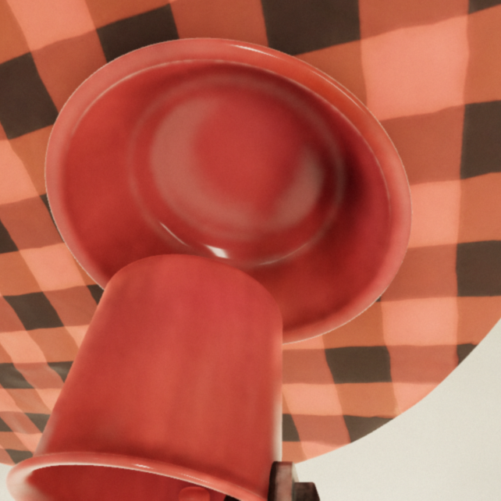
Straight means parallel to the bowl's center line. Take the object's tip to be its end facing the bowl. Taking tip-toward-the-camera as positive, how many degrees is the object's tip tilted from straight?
4 degrees

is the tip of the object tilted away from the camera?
no

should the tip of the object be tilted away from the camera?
yes

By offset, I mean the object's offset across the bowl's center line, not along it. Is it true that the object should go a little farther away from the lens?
No

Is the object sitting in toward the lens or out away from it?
out

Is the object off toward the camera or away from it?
away

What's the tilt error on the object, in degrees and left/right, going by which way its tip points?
5° left

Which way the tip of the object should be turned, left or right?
It should be turned to the right.
